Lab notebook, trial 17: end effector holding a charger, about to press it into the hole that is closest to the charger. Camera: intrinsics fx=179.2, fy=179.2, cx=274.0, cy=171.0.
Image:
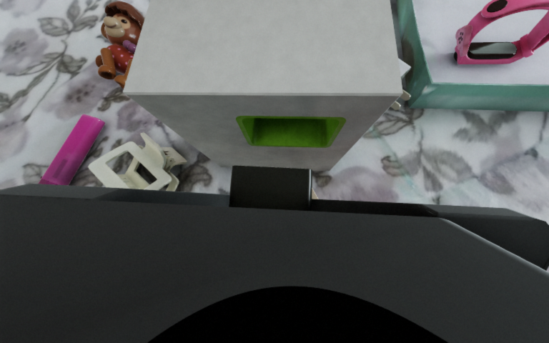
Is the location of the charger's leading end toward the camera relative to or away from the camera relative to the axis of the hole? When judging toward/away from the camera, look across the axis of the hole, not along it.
Away
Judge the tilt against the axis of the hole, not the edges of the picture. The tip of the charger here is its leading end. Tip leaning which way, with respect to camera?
Toward the camera.
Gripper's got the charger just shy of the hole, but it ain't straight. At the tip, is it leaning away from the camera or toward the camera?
Toward
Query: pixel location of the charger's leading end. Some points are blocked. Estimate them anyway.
(272,170)
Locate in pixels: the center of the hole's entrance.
(289,134)
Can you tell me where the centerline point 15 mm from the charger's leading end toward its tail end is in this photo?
(271,197)
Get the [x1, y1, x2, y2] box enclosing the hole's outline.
[240, 117, 341, 146]
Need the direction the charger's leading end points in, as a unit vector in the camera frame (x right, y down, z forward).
[0.05, -0.99, 0.14]
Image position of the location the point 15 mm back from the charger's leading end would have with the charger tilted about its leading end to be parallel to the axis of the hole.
(271,197)
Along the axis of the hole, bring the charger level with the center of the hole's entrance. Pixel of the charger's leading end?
(273,146)
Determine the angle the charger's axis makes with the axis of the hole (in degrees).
5.8°
